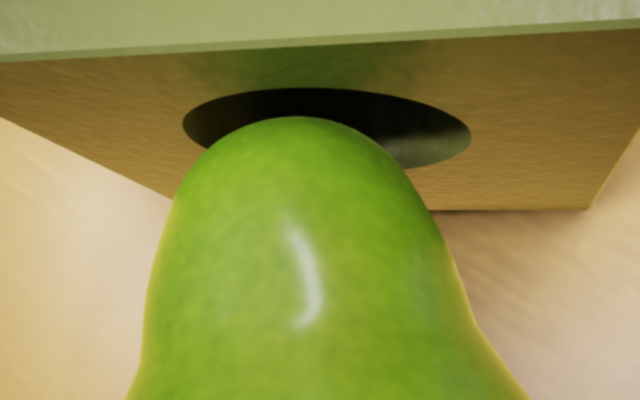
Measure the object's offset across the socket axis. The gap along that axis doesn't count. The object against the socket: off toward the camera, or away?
toward the camera

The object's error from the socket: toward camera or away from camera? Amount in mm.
Toward camera, 5.0 mm.

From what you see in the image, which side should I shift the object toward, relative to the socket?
The right

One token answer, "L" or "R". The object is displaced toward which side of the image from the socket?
L

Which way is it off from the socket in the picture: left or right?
Left

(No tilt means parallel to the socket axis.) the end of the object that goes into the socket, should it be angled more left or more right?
right

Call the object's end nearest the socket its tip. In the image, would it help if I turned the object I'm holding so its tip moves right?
Yes

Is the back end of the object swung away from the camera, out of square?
No
